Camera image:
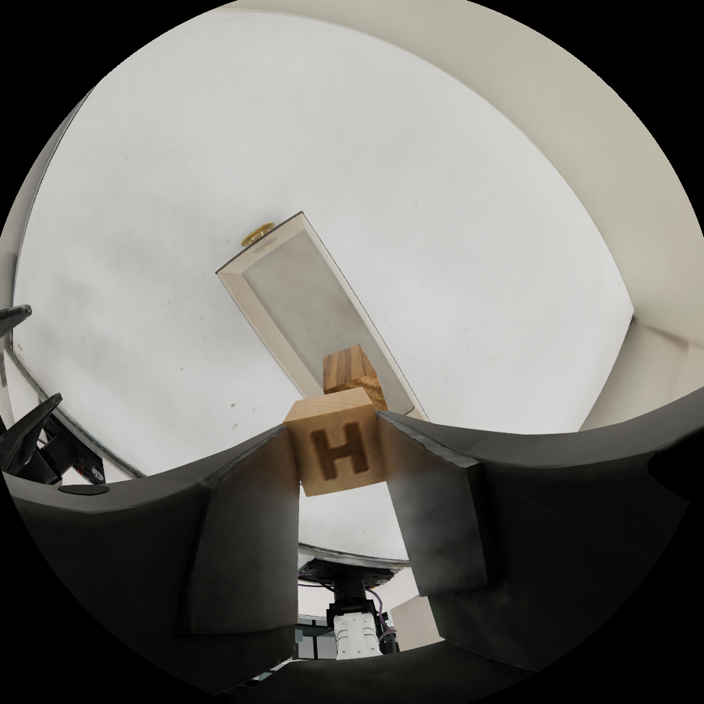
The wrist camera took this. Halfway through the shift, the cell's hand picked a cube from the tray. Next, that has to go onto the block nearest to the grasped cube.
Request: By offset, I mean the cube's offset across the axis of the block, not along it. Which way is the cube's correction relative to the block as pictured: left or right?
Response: Right
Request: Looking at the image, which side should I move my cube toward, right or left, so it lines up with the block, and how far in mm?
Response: Right, 13 mm
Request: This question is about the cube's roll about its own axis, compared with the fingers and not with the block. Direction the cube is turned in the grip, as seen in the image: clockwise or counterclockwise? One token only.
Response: counterclockwise
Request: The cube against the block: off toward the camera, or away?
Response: toward the camera
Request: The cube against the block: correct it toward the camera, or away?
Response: away
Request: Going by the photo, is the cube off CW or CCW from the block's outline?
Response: It's off 8° CW.
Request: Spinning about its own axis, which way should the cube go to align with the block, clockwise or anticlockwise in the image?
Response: It should go anticlockwise.
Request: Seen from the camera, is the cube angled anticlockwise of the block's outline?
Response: No
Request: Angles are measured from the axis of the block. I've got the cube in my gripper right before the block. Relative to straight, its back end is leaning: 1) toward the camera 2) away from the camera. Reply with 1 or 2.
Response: 1
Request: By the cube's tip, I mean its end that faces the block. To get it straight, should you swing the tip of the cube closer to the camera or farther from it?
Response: closer
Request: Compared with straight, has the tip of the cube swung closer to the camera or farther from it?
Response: farther
